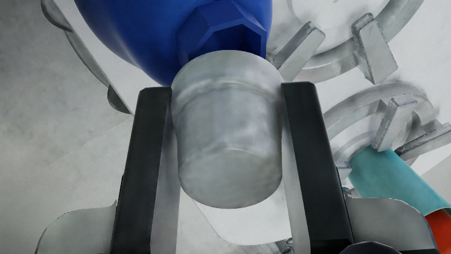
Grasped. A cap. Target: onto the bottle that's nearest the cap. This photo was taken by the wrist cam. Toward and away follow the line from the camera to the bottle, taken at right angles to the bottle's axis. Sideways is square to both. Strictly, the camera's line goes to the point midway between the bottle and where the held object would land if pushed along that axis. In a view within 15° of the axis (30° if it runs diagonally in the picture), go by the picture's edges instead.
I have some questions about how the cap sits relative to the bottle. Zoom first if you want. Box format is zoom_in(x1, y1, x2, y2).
zoom_in(90, 0, 330, 240)
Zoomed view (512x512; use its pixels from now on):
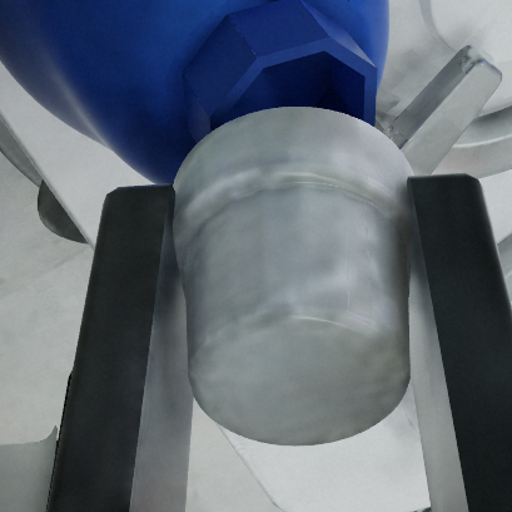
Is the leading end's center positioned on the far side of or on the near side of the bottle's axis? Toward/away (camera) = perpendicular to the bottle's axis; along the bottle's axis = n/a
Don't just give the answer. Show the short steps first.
Leading end at (294, 201), bottle at (295, 122)
Gap along the axis ≈ 6.3 mm
Pushed straight on, it lands at (270, 165)
Its miss has a component of 20.7 px to the far side
Scale that way ≈ 6.92 px/mm
Offset = 20.7 / 6.92 = 3.0 mm
Final answer: Far side
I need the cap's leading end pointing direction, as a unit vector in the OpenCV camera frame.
[-0.02, -0.73, 0.69]
